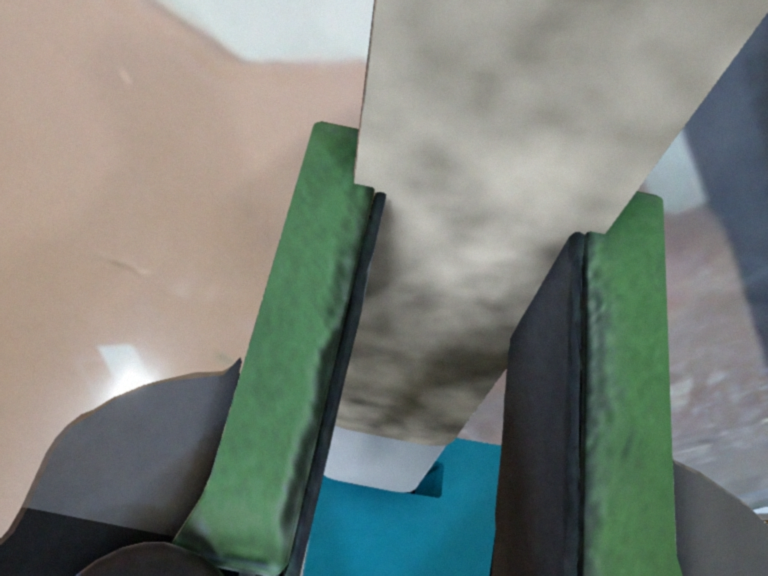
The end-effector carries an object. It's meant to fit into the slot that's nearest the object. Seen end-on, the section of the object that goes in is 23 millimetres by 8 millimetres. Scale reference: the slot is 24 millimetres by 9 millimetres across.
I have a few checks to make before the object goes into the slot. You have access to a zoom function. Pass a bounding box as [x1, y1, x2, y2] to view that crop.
[260, 266, 570, 576]
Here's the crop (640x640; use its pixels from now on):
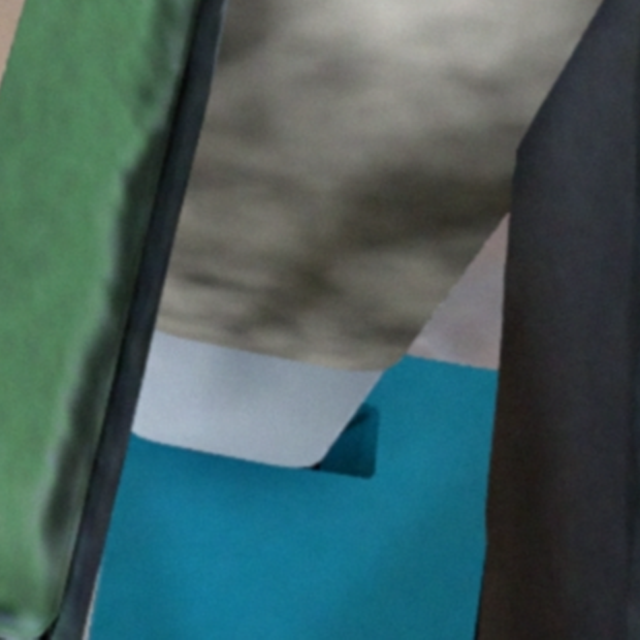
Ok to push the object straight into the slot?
Not yet. Tilt the object's rear end 3 degrees right and 6 degrees down in the image, pivoting on its leading end. Twist it 2 degrees counterclockwise, as seen from its rear end. Shift the object 7.9 mm right. Then slide it straight in.
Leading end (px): x=224, y=421
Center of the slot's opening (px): x=283, y=426
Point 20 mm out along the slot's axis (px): x=318, y=400
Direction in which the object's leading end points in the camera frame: [-0.12, 0.51, 0.85]
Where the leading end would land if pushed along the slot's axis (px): x=220, y=426
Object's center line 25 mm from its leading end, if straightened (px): x=260, y=385
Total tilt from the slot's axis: 7 degrees
